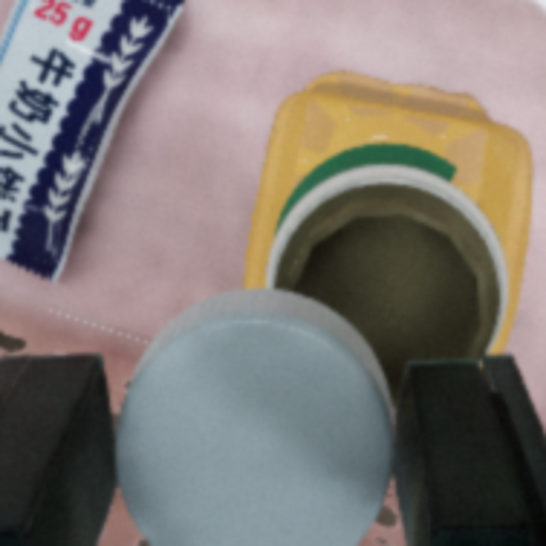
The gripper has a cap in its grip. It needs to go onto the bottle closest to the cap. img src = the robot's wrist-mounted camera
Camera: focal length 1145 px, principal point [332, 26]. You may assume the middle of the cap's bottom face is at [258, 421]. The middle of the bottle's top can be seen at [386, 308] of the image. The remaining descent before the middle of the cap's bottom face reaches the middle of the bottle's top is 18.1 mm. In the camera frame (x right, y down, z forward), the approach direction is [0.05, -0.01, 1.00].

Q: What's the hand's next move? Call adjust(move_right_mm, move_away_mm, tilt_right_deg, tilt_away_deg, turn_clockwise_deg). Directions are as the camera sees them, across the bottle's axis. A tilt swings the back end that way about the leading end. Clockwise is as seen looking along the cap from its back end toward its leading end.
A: adjust(15.7, -15.6, -4, 2, 0)

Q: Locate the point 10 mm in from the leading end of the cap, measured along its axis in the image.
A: [255, 446]

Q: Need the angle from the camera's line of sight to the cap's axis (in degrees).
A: 19 degrees

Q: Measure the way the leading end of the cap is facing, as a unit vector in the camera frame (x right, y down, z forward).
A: [-0.02, 0.01, 1.00]

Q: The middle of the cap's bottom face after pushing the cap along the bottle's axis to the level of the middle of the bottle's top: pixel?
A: [271, 382]

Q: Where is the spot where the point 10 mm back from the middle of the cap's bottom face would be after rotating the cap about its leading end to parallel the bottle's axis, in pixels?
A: [250, 447]
